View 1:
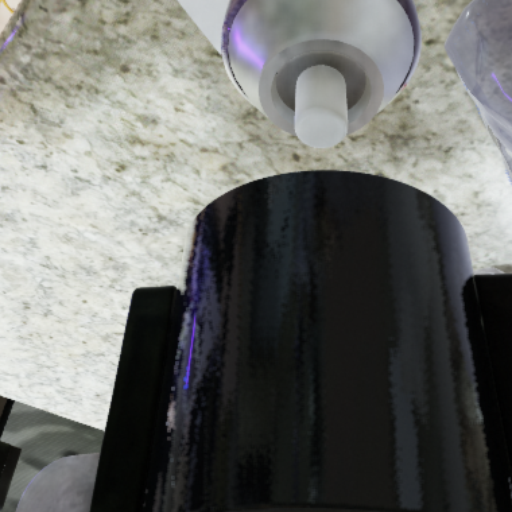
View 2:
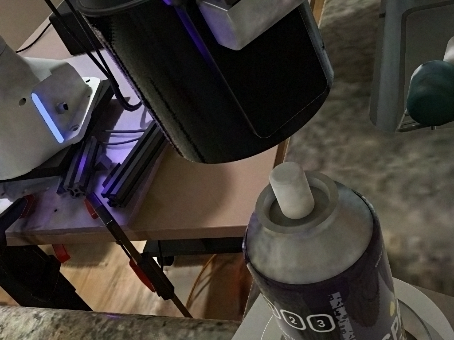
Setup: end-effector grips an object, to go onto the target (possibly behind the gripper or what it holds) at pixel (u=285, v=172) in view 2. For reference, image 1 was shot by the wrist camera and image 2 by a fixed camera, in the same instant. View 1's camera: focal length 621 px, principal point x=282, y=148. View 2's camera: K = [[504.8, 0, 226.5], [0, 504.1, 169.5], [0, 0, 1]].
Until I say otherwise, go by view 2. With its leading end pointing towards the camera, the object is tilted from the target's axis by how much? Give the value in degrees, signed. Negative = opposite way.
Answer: -1
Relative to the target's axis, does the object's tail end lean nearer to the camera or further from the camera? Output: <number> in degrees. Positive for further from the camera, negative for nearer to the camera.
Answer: -1
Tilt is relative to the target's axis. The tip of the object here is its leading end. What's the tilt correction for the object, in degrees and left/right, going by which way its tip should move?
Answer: 5° left
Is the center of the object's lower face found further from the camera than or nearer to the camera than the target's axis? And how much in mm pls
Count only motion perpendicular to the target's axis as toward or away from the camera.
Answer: nearer, 1.2 mm
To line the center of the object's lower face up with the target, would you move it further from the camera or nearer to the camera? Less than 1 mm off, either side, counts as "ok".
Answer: further
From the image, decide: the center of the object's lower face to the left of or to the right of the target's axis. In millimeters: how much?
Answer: left, 3.0 mm
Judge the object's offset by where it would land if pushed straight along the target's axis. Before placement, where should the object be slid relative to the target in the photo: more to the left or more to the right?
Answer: It should be slid more to the right.
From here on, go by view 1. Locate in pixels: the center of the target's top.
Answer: x=321, y=131
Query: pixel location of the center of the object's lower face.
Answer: x=324, y=259
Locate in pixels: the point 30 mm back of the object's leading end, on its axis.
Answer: x=326, y=427
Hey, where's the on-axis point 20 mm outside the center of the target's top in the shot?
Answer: x=322, y=196
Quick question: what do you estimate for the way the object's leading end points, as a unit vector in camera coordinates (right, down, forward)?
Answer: [0.04, -0.74, 0.67]
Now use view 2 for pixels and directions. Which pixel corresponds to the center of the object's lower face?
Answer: x=246, y=98
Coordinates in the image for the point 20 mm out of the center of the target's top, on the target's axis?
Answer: x=268, y=126
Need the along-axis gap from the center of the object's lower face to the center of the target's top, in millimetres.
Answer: 33.2 mm
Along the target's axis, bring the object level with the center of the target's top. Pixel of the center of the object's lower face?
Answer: x=277, y=177
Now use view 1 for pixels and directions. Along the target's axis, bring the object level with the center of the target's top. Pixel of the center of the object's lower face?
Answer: x=322, y=141
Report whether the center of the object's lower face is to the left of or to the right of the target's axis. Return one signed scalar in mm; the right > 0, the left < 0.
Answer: 0.3
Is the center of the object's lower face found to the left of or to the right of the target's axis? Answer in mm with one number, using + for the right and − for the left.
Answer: 0.3
